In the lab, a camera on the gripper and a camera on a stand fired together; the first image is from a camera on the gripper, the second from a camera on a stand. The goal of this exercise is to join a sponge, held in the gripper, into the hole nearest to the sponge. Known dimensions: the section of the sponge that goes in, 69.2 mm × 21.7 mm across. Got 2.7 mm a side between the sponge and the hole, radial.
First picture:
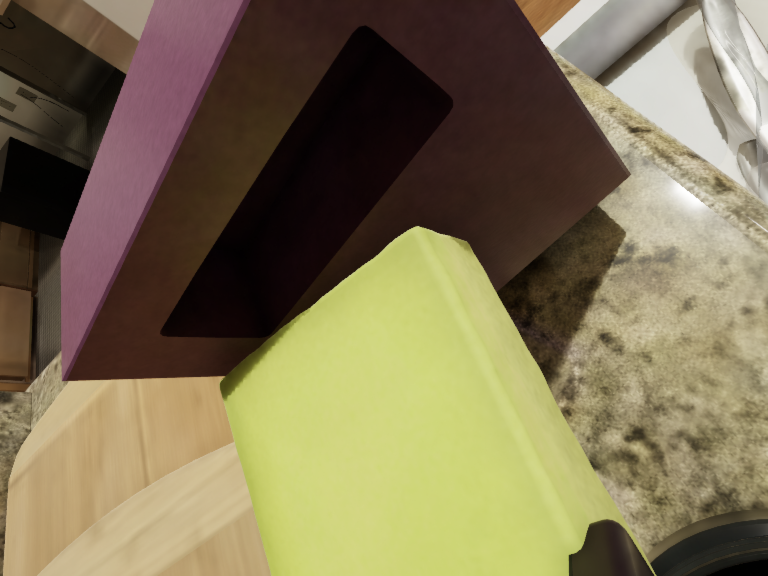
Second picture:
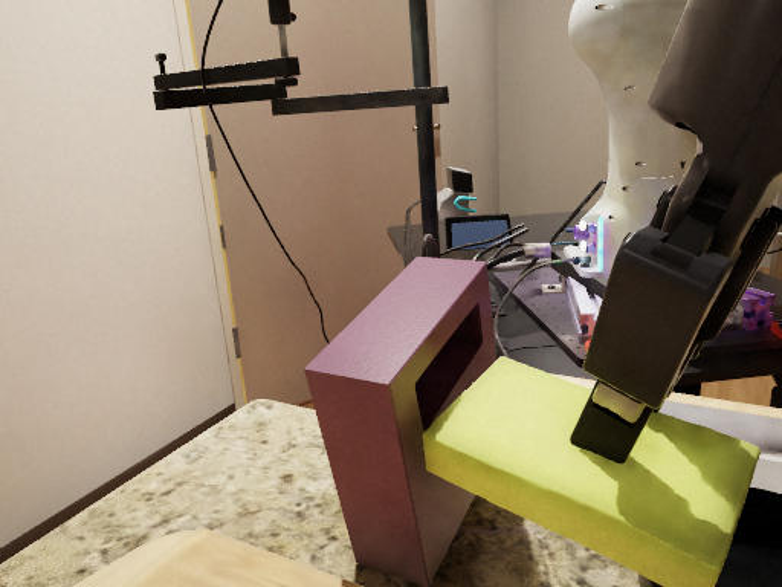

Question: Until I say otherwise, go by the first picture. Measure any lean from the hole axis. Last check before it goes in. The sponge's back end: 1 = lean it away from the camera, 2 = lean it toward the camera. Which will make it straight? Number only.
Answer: 2
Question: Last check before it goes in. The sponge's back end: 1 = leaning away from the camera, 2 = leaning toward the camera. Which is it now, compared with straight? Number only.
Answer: 1
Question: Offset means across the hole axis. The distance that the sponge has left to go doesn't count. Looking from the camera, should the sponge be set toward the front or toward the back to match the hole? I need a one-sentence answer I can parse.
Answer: It should be set toward the front.
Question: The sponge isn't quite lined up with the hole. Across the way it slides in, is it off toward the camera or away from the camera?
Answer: away
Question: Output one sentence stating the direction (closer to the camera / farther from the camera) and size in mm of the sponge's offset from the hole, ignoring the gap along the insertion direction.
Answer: The sponge is 20 mm farther from the camera.
